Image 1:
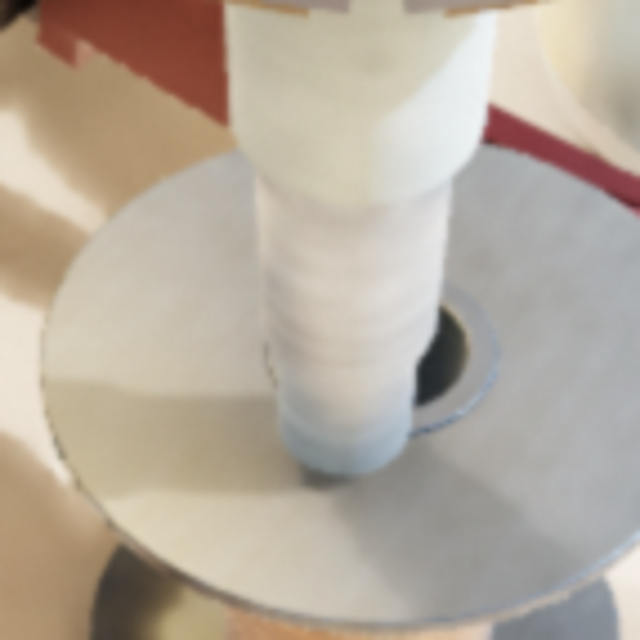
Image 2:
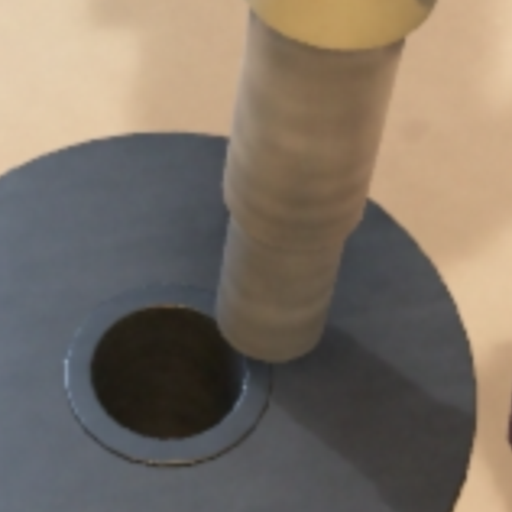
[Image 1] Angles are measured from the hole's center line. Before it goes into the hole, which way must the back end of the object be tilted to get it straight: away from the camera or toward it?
The back end must be tilted 5° away from the camera.

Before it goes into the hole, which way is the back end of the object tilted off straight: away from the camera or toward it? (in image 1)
The back end is tilted 5° toward the camera.

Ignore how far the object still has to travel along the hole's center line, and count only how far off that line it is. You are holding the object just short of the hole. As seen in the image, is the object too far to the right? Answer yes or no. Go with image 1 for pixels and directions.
No

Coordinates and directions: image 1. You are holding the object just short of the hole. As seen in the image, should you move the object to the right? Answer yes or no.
Yes

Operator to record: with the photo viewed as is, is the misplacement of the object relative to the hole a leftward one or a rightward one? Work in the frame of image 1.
Leftward

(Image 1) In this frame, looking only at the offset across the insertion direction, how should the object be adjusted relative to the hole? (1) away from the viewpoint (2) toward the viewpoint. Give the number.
1
